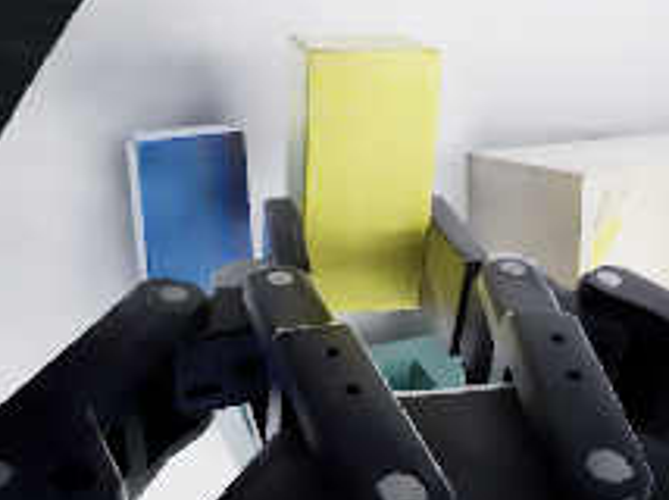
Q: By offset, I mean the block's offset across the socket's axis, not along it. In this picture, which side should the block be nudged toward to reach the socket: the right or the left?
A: It should be nudged toward the right.
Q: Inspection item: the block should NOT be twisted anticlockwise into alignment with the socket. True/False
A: False
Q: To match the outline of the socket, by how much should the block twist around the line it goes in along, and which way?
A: Anticlockwise, 10°.
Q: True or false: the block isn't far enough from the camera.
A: True
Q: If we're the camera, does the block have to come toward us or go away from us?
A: away from us
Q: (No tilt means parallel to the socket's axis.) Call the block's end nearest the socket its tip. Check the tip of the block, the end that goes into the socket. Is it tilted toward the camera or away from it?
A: Toward the camera
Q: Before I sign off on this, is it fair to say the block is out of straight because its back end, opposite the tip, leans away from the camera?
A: Yes
